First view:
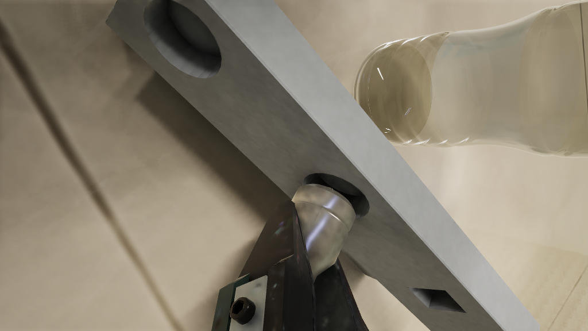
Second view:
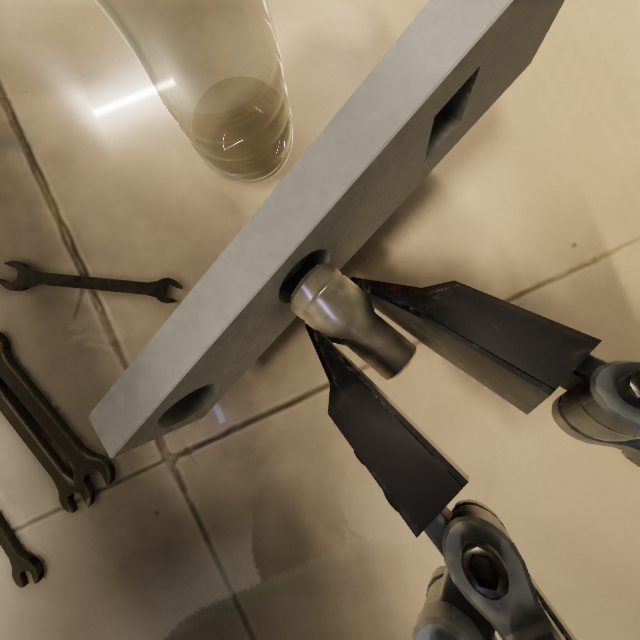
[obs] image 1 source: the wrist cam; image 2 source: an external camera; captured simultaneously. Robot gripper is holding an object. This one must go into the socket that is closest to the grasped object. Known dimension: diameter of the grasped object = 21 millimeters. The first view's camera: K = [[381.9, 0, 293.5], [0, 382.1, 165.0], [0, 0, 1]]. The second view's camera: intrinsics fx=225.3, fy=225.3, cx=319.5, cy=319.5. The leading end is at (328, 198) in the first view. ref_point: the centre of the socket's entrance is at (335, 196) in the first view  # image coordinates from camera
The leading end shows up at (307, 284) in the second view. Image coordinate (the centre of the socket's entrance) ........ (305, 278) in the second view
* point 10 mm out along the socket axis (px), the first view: (323, 221)
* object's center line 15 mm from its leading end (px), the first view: (308, 238)
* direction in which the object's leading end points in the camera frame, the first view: [0.45, -0.79, 0.41]
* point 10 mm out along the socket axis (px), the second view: (325, 296)
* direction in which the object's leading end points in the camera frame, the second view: [-0.75, -0.65, 0.14]
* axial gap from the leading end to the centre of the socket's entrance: 2 mm
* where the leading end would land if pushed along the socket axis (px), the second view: (304, 281)
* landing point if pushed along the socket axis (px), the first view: (330, 194)
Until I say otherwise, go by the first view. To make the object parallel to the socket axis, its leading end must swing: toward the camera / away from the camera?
away
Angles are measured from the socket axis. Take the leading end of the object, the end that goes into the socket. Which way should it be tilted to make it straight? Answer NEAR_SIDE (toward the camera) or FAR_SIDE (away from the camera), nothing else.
FAR_SIDE
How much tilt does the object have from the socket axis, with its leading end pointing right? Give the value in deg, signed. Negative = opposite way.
1
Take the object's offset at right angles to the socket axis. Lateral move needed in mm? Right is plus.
2 mm
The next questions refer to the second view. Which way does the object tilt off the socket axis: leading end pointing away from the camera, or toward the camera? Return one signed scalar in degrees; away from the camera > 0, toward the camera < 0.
-6
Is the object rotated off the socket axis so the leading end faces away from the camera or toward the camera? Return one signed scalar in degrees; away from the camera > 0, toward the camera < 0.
-6
